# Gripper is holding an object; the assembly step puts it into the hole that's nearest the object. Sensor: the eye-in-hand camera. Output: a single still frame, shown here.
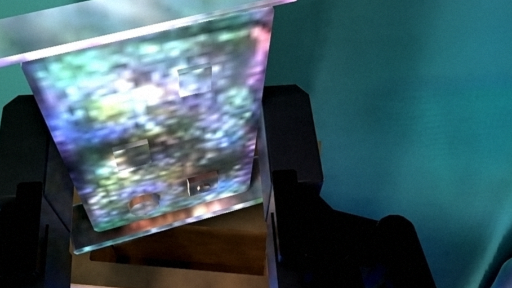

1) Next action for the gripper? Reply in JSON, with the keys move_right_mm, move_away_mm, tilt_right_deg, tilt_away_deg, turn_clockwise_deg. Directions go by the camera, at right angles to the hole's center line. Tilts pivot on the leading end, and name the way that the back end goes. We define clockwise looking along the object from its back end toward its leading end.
{"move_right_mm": 0.3, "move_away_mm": -1.6, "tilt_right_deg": -2, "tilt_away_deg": -1, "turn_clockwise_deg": 23}

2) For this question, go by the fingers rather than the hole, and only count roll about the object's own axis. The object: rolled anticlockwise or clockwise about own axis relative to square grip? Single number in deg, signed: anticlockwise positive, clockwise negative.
14.0

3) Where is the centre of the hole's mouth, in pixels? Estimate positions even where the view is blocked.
[181, 246]

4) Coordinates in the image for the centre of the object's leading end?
[171, 204]

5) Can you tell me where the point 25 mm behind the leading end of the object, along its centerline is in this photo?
[164, 150]

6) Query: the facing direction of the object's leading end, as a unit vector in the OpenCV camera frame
[-0.03, 0.47, 0.88]

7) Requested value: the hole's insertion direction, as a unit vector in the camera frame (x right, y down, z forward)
[0.00, 0.45, 0.90]

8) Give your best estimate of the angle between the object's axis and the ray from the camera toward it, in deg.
24.0

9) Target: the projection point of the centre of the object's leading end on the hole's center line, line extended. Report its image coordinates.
[173, 211]

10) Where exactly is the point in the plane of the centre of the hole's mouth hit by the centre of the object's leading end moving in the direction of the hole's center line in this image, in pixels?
[178, 240]

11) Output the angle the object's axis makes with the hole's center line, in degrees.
2.2
